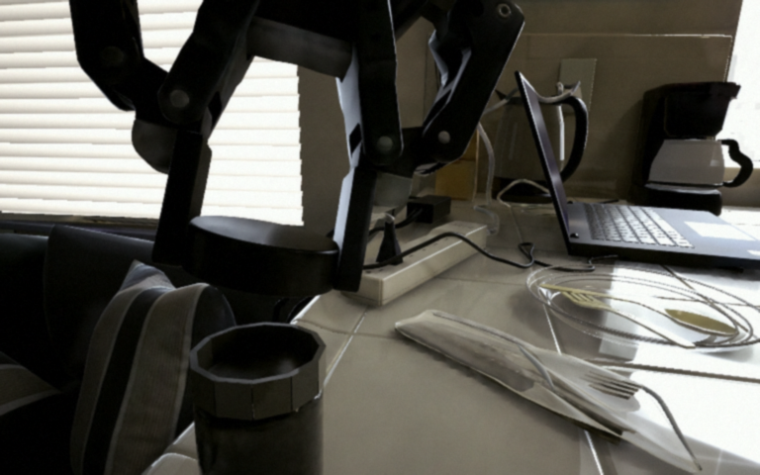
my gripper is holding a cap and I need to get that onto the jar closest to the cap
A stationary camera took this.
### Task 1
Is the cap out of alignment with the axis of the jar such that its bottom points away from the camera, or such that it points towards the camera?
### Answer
towards
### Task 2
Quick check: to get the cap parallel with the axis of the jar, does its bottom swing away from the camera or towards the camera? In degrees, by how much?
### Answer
away, 3.2°
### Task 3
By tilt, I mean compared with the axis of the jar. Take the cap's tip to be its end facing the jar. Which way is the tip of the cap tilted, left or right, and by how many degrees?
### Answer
Left, 12.0 degrees
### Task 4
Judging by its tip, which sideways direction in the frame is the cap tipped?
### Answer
Left
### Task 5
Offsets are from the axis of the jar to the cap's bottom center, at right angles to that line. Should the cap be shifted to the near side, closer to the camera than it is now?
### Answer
Yes
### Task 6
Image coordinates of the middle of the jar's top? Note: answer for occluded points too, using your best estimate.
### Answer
[259, 348]
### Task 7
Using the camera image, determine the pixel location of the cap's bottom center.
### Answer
[260, 273]
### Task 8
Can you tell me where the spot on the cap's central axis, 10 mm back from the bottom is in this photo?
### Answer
[266, 241]
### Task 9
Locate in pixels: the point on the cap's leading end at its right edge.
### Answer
[333, 283]
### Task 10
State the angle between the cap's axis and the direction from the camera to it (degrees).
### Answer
75.7°
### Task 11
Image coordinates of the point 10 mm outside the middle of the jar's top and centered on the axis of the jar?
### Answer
[257, 317]
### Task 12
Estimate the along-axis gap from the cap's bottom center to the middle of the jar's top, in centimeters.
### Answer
2.13 cm
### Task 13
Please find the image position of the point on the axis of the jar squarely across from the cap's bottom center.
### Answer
[256, 280]
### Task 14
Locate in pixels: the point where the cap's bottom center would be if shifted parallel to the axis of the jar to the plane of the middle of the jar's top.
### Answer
[263, 337]
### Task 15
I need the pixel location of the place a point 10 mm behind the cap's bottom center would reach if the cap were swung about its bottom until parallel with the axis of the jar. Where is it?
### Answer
[259, 241]
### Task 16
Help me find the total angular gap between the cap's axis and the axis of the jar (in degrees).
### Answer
12.4°
